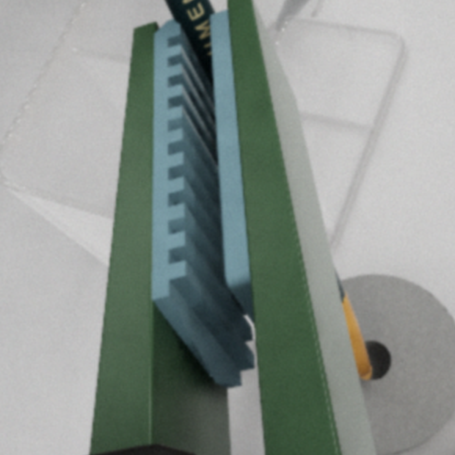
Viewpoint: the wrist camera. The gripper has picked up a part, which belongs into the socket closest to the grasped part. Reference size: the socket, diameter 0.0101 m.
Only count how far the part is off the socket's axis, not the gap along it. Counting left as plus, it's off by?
1 mm
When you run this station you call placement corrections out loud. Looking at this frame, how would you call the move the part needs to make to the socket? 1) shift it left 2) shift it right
2
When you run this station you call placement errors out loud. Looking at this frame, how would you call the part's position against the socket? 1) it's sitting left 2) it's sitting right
1
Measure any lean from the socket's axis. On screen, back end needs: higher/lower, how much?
Lower, 11.2°
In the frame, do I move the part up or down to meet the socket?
up
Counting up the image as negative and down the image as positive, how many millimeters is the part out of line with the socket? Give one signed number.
+5 mm
